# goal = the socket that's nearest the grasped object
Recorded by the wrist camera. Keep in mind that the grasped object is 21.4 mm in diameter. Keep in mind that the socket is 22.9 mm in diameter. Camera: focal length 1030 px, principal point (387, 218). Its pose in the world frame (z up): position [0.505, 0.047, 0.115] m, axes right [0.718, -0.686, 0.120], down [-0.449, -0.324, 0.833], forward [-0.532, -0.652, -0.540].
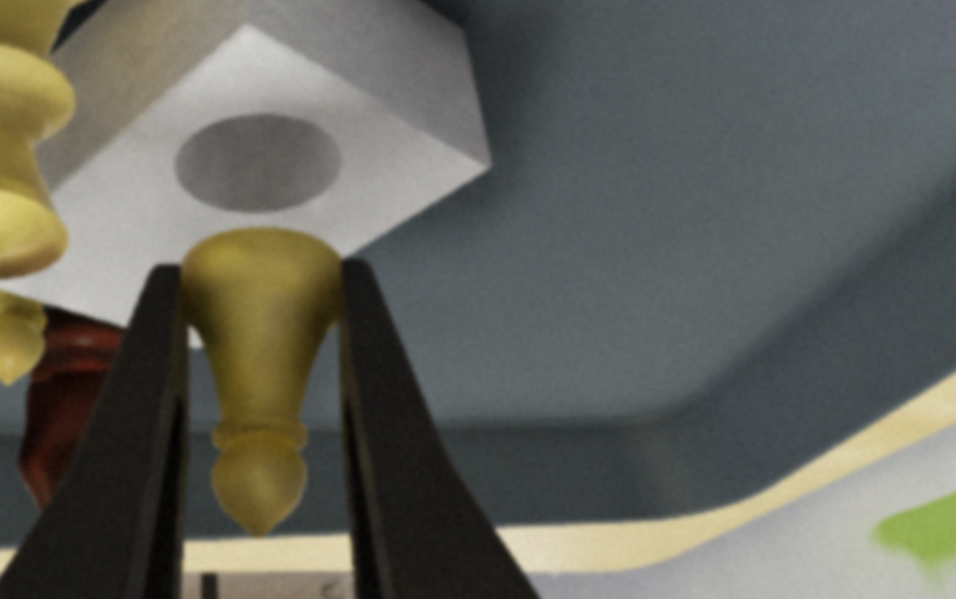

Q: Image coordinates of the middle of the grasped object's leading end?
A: (263, 270)
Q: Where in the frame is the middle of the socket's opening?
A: (259, 166)
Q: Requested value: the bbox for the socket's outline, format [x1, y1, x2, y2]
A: [174, 114, 341, 213]
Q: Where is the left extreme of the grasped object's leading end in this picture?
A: (179, 271)
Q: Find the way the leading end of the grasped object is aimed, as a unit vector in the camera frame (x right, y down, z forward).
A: [-0.05, -0.83, 0.56]
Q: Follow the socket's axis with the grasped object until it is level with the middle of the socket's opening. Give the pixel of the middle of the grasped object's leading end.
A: (256, 166)
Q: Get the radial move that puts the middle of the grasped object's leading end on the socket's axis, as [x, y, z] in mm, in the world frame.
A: [0.1, -0.3, 0.0]
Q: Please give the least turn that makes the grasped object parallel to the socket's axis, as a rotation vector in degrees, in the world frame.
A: [3, 2, 0]
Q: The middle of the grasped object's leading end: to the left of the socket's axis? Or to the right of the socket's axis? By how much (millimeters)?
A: 0 mm
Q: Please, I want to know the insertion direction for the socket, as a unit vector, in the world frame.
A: [0.00, 0.00, -1.00]
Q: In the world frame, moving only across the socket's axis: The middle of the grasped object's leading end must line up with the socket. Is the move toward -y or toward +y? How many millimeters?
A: 0 mm
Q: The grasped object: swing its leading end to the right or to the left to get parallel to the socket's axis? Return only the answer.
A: Left
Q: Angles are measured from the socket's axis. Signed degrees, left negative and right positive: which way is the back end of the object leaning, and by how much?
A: -4°
